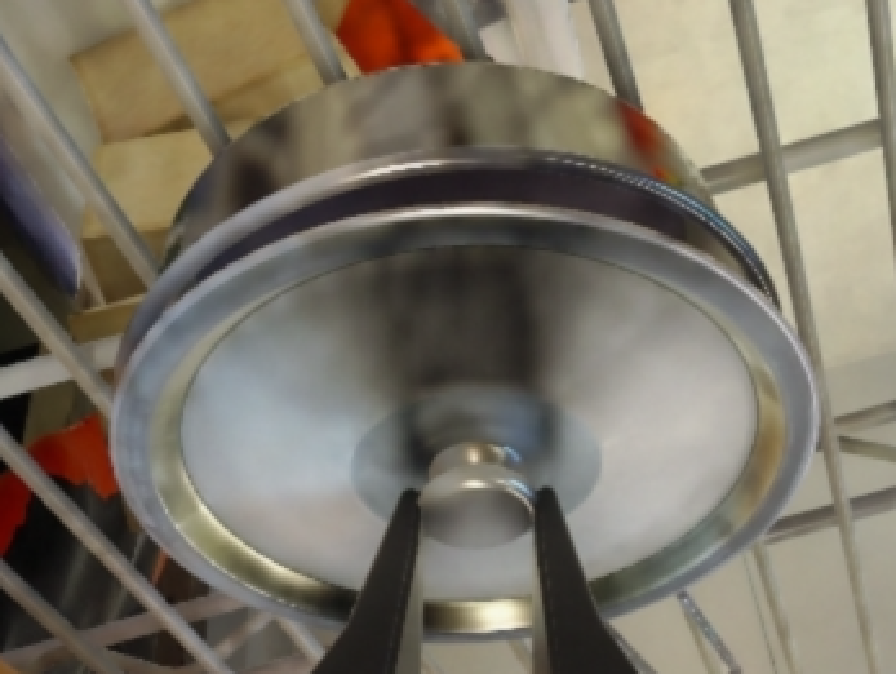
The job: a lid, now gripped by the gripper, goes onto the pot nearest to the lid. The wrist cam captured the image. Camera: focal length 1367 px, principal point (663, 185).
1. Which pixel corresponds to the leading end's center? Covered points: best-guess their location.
(477, 442)
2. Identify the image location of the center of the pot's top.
(465, 407)
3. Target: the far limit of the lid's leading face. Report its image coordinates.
(495, 600)
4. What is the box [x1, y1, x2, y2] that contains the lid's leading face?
[168, 232, 768, 602]
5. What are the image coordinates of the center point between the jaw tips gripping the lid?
(484, 521)
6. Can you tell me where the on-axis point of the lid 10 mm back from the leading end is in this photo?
(478, 500)
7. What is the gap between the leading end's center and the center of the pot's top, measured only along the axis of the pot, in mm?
7.0 mm
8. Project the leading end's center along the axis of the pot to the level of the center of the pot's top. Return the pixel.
(472, 404)
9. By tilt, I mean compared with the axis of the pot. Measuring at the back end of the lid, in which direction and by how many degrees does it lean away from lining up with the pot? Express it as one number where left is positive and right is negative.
+5°
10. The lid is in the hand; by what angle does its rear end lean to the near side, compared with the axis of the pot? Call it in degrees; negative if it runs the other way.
1
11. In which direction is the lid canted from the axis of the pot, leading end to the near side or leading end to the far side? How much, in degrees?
Far side, 1°
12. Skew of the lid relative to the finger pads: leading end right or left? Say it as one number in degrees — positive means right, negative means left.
-2
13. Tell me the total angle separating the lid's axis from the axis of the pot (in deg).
5°
